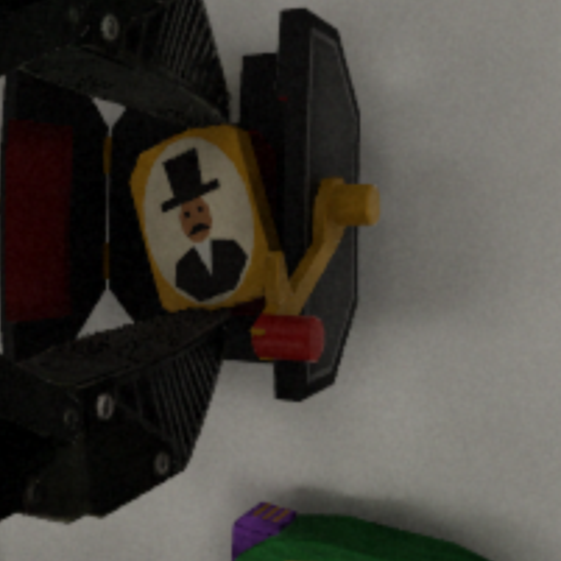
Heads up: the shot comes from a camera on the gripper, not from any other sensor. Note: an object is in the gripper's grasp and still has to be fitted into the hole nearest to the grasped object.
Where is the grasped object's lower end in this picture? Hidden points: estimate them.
(210, 220)
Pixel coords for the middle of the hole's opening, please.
(210, 222)
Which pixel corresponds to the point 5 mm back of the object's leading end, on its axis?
(200, 220)
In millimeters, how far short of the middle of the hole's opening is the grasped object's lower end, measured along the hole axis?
3.5 mm
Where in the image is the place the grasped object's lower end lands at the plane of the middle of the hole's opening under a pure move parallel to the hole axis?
(217, 220)
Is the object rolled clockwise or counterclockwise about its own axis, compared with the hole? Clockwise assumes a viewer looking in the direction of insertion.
counterclockwise
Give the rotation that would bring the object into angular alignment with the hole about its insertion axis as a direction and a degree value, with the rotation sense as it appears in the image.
clockwise 19.5 deg
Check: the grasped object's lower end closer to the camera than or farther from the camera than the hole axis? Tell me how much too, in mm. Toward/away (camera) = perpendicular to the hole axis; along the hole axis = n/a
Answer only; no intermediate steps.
2.2 mm closer
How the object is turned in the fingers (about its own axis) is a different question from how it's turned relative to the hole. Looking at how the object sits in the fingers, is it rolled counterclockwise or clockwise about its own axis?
counterclockwise
